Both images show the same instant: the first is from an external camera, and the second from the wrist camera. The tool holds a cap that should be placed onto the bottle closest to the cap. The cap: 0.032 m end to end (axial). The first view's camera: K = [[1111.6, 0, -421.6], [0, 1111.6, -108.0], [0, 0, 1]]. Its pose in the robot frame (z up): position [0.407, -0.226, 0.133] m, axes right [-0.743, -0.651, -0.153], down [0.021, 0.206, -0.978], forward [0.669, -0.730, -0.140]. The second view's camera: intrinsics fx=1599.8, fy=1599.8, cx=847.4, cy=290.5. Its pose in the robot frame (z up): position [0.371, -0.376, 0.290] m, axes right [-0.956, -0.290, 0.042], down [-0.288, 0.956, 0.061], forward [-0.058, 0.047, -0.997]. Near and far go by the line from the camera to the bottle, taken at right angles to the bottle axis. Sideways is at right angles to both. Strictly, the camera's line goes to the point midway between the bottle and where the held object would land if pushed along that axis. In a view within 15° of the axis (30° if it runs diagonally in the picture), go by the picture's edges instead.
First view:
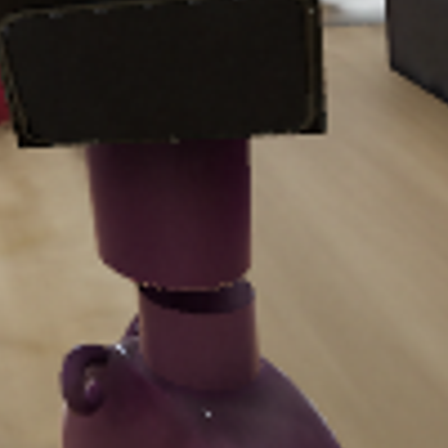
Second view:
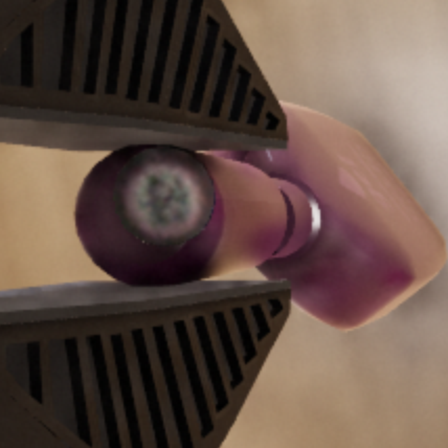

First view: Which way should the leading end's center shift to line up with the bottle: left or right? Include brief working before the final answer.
Leading end at (172, 259), bottle at (193, 286)
Gap along the axis ≈ 2.9 mm
Pushed straight on, it lands at (174, 283)
Its miss has a component of 19.5 px left
Scale that way ≈ 10.3 px/mm
Offset = 19.5 / 10.3 = 1.9 mm
Final answer: right
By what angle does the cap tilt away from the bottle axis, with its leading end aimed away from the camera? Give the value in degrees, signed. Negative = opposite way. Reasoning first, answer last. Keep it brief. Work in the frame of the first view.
If it were straight, the cap would be seen about 63° from end-on
It's seen about 64° from end-on
Its rear end leans 64 - 63 = 1° farther from the camera, so its leading end points closer to the camera
Final answer: -1
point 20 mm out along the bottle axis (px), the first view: (179, 113)
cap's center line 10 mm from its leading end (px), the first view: (166, 173)
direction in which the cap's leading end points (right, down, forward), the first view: [0.14, 0.98, 0.13]
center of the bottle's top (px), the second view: (253, 219)
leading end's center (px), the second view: (232, 216)
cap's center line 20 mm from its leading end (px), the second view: (179, 216)
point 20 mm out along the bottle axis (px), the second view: (201, 221)
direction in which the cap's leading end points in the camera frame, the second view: [-0.05, -0.04, 1.00]
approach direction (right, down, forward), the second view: [-0.04, -0.06, 1.00]
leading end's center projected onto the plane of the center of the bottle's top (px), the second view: (239, 216)
